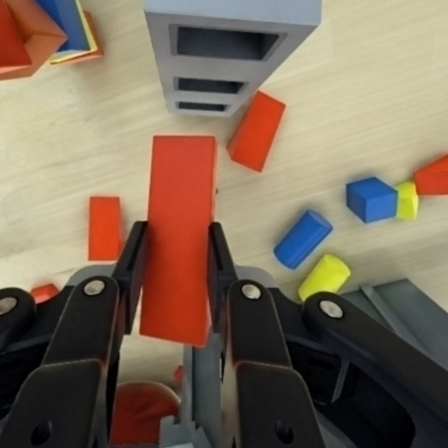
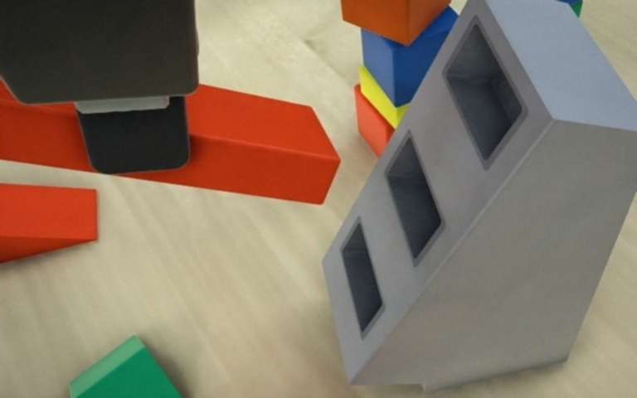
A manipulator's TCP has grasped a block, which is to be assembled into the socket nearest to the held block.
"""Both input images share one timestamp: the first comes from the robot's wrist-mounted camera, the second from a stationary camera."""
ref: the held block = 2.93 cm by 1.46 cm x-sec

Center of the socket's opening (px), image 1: [209, 86]
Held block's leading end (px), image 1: [186, 138]
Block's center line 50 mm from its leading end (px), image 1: [180, 244]
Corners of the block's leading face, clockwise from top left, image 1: [152, 135], [214, 135], [218, 141], [162, 141]
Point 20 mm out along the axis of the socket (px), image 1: [207, 126]
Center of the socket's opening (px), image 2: [412, 196]
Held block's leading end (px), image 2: [317, 154]
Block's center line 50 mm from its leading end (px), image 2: [130, 121]
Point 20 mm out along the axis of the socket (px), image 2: [346, 191]
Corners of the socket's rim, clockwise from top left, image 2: [409, 135], [442, 222], [414, 260], [386, 175]
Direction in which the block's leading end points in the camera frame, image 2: [0.90, 0.13, 0.41]
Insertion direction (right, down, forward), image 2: [0.93, 0.08, 0.36]
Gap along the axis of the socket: 27.2 mm
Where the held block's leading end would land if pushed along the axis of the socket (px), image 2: [406, 163]
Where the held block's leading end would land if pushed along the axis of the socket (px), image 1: [189, 83]
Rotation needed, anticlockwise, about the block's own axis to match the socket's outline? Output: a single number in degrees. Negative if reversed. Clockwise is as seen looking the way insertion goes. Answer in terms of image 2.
-15
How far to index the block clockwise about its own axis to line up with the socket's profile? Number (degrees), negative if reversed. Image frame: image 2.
15
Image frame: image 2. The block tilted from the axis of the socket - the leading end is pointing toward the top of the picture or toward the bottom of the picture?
Down
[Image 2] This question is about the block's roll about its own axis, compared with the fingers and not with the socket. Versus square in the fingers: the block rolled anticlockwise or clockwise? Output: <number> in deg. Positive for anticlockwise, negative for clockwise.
15
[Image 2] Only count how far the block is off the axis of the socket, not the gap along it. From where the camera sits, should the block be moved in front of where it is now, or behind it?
in front
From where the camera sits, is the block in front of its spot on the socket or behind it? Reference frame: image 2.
behind
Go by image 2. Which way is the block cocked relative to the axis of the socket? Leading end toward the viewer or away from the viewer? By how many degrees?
Away, 3 degrees
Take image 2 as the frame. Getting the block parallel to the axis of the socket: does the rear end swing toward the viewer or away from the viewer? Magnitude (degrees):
Away, 3 degrees
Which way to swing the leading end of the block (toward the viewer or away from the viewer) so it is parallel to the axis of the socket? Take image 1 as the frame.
Toward
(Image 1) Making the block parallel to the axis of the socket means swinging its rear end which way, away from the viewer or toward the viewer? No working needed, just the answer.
Away
